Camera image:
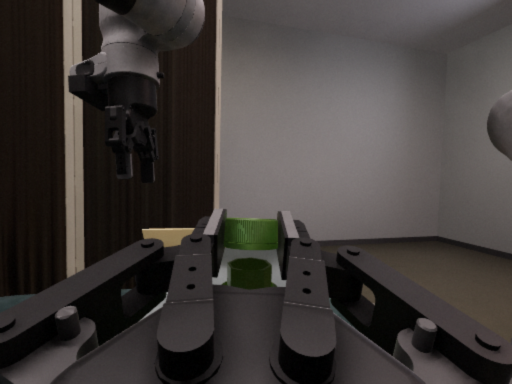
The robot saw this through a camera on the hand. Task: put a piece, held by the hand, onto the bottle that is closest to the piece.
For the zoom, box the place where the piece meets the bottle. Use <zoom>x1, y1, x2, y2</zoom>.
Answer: <zoom>210, 190, 310, 290</zoom>
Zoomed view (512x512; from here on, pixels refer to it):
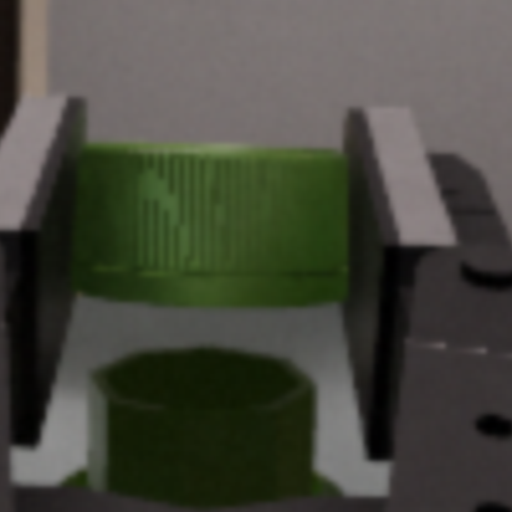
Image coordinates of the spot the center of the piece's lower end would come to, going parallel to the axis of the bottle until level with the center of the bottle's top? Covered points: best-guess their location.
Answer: (207, 378)
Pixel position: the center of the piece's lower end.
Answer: (209, 291)
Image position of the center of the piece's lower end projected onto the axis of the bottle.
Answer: (204, 291)
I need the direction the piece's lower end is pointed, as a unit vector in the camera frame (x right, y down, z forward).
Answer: [-0.03, 1.00, -0.09]
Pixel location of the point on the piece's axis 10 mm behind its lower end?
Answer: (212, 199)
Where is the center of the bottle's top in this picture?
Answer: (202, 378)
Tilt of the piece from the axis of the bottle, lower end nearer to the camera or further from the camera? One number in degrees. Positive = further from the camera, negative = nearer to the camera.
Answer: -8
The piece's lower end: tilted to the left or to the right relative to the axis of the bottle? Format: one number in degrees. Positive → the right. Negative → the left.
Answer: -1
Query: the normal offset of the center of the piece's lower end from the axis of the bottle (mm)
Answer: 1
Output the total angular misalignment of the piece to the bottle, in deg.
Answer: 8
